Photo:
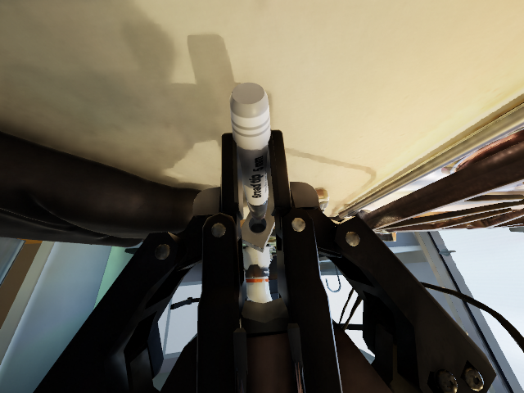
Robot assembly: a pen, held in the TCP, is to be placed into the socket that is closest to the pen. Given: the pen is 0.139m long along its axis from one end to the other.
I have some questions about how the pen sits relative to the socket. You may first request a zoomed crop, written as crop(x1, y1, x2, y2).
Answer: crop(220, 160, 320, 260)
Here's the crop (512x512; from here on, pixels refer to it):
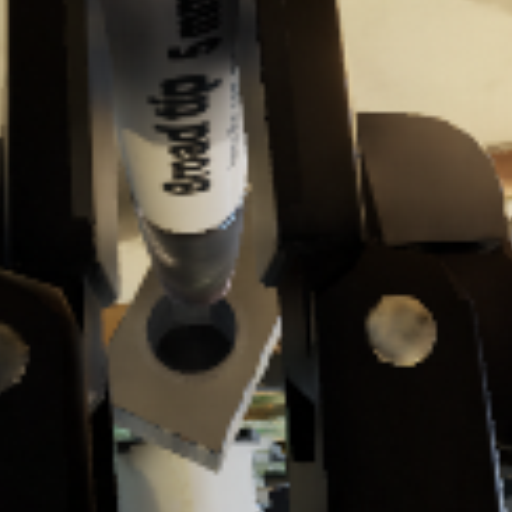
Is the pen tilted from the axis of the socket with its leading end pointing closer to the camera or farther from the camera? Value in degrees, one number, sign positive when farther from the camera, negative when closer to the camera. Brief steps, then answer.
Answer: Leading end at [195, 274]
50 mm back along its center line: [188, 185]
If it were straight, that would be at [190, 174]
The difference has a component of 10.2 px closer to the camera
At about 5.47 px/mm, that's 10.2 / 5.47 = 1.9 mm
Its back end leans asin(1.9 / 50) = 2° that way, so its leading end points farther from the camera
Answer: 2
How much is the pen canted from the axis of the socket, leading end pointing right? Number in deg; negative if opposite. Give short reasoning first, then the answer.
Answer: Leading end at [195, 274]
50 mm back along its center line: [188, 185]
If it were straight, that would be at [190, 174]
The difference has a component of 2.9 px left
At about 6.12 px/mm, that's 2.9 / 6.12 = 0.5 mm
Its back end leans asin(0.5 / 50) = 1° that way, so its leading end points right
Answer: 1
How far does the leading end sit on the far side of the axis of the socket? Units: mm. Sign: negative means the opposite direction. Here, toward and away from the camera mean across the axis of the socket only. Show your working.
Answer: Leading end at [195, 274], socket at [191, 328]
Gap along the axis ≈ 9.0 mm
Pushed straight in, it lands at [196, 287]
Its miss has a component of 40.5 px farther from the camera
Scale that way ≈ 4.26 px/mm
Offset = 40.5 / 4.26 = 9.5 mm
Answer: 9.5
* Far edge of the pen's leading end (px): [193, 241]
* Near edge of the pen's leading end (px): [198, 309]
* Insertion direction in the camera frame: [0.00, 0.42, 0.91]
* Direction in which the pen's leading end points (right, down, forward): [0.01, 0.39, 0.92]
